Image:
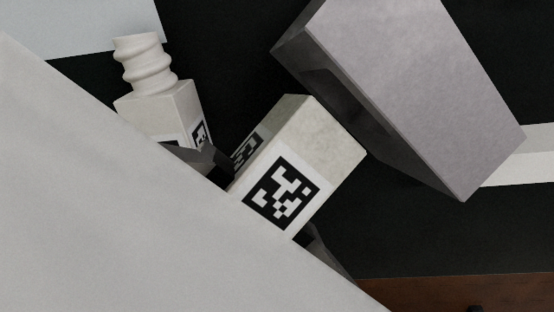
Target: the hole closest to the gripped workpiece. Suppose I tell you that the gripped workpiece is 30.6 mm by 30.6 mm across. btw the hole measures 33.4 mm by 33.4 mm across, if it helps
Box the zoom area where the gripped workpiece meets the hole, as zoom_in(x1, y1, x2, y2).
zoom_in(190, 0, 460, 270)
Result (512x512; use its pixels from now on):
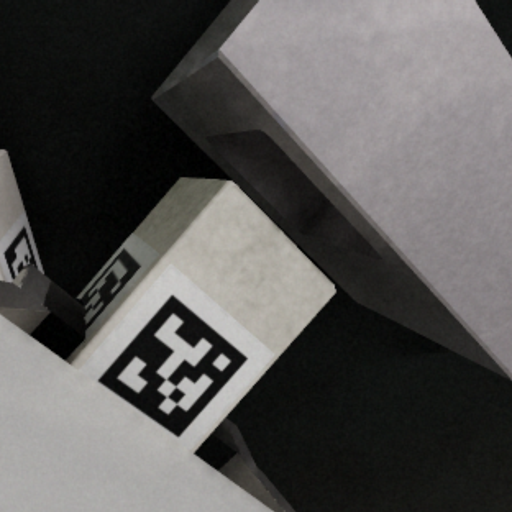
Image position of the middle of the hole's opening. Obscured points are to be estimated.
(285, 192)
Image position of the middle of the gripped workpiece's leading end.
(253, 227)
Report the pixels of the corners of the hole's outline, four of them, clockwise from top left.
(203, 137), (262, 128), (386, 262), (299, 233)
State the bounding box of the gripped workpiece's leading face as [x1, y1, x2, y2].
[181, 174, 340, 290]
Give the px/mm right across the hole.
5.0
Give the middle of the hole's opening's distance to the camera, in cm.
9.8 cm
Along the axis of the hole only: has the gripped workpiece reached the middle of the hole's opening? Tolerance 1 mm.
No
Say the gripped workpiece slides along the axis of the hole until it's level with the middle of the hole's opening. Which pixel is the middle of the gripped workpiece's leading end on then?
(283, 192)
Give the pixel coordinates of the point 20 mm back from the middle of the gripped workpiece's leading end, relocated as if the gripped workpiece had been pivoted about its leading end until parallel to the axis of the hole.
(188, 301)
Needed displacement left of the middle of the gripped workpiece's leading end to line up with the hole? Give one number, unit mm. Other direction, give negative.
-0.3
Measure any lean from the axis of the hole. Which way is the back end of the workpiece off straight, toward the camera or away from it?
Toward the camera, by 3°.
